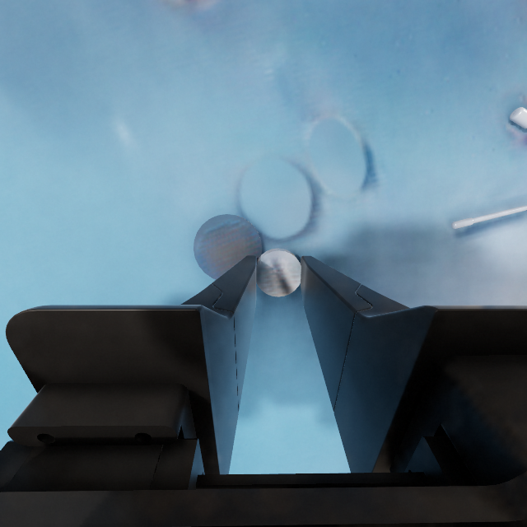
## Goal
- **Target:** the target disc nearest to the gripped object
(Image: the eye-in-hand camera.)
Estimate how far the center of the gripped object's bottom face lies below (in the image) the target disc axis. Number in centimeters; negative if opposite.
0.94

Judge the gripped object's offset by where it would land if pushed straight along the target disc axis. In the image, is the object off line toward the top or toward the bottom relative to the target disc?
Toward the bottom

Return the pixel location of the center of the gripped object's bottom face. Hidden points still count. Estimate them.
[277, 270]

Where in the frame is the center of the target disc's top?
[227, 248]

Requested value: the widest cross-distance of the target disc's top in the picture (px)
69

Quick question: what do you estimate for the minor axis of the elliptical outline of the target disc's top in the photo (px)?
67

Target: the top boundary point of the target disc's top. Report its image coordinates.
[227, 213]

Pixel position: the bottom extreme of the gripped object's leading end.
[277, 292]

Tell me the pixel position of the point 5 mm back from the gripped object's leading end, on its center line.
[278, 273]

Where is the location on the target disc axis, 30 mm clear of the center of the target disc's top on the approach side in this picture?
[218, 260]

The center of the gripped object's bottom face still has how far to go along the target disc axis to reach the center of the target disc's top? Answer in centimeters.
Unclear from nearly end-on: roughly 0.00 to 0.60 cm. A look from the side would help.

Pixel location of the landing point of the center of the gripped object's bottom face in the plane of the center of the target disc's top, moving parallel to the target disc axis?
[277, 269]

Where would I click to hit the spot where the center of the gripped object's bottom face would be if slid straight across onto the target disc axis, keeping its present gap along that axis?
[227, 249]

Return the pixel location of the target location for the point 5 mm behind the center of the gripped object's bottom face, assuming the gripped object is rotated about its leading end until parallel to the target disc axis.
[278, 273]
